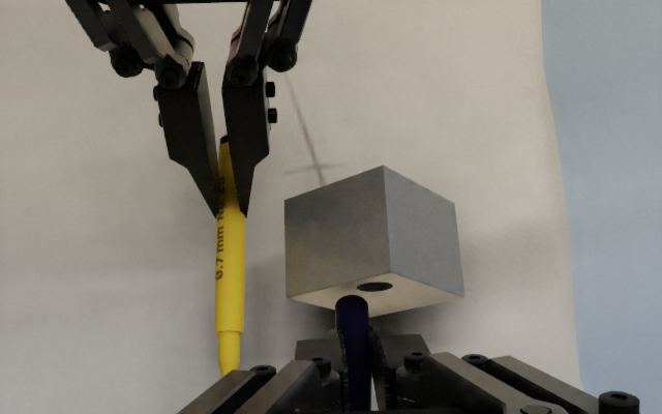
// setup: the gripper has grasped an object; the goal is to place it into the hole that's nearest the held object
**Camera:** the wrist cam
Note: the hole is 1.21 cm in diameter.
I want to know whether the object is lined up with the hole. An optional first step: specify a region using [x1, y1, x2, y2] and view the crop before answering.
[270, 234, 450, 414]
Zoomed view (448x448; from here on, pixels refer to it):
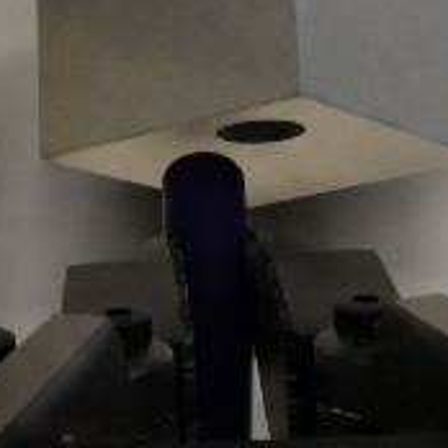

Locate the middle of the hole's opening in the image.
(260, 131)

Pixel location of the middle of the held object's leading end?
(202, 175)

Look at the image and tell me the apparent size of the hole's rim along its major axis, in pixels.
90

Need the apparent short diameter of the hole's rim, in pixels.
23

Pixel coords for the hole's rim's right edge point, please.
(306, 129)

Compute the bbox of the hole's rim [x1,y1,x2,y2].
[215, 119, 306, 143]

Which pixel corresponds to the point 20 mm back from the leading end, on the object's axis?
(210, 301)

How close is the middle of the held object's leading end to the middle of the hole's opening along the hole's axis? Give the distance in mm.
4.9 mm

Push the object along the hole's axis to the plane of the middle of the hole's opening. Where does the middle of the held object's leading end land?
(200, 140)

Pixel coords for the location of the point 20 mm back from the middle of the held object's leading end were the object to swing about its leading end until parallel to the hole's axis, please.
(210, 326)

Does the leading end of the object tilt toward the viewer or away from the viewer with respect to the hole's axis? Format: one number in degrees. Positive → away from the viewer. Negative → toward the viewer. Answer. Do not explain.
24

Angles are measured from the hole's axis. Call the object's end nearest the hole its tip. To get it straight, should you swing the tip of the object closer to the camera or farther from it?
closer

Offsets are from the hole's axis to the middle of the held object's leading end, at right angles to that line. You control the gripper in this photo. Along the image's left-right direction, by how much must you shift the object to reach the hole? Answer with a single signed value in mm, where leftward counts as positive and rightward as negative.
-8.2 mm

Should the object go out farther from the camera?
No

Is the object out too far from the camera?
Yes

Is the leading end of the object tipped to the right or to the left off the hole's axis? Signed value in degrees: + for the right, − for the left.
-1

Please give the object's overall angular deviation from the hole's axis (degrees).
24
